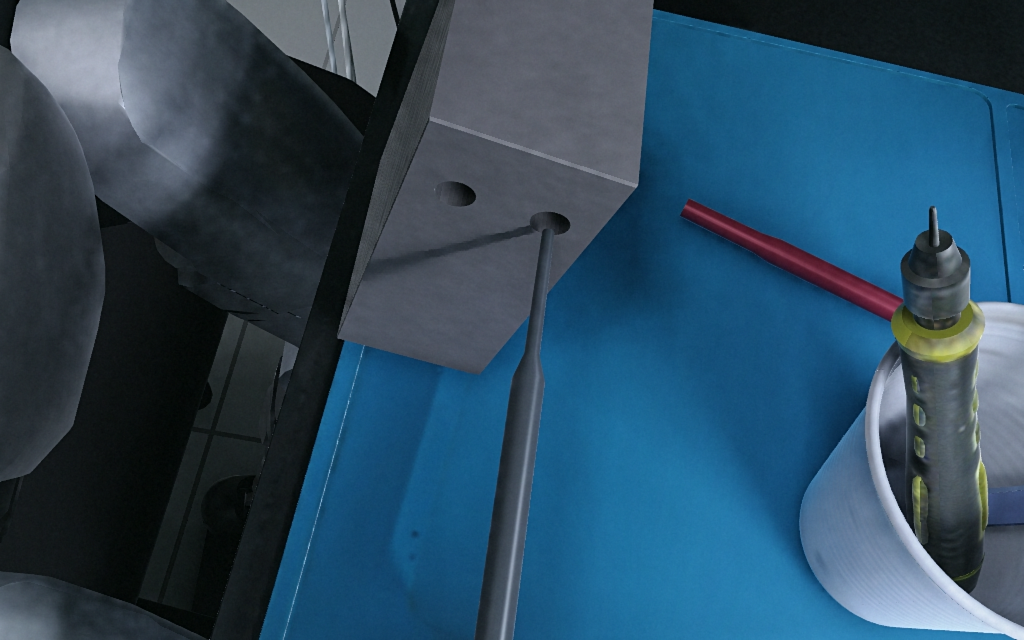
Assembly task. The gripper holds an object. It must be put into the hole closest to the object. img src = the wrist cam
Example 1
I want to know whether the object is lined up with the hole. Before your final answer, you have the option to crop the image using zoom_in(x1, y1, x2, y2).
zoom_in(480, 180, 660, 360)
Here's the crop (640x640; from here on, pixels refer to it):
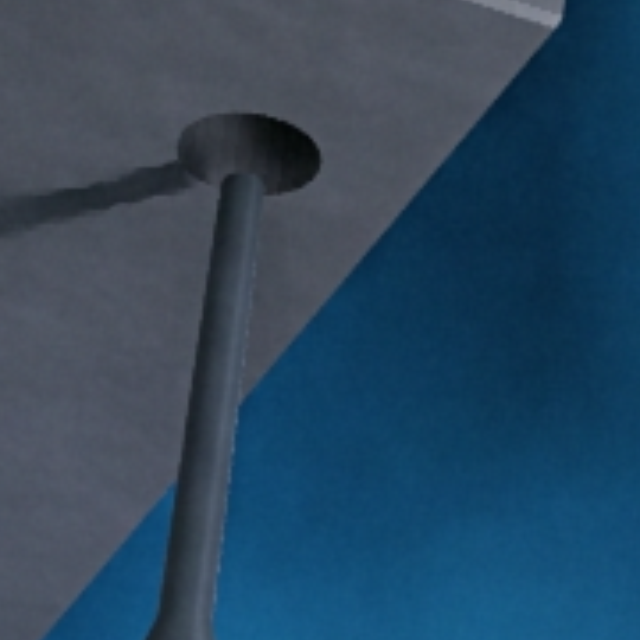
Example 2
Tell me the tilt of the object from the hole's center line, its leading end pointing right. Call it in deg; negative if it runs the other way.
0
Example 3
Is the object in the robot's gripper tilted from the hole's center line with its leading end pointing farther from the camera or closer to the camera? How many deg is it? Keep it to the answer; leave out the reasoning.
Farther, 5°
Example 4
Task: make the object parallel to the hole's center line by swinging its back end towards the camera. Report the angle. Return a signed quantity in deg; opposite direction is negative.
-5
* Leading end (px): (242, 186)
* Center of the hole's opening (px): (248, 154)
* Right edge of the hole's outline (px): (321, 164)
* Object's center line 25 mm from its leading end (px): (190, 575)
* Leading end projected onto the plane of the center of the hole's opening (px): (246, 157)
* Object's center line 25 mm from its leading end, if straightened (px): (187, 596)
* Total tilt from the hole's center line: 5°
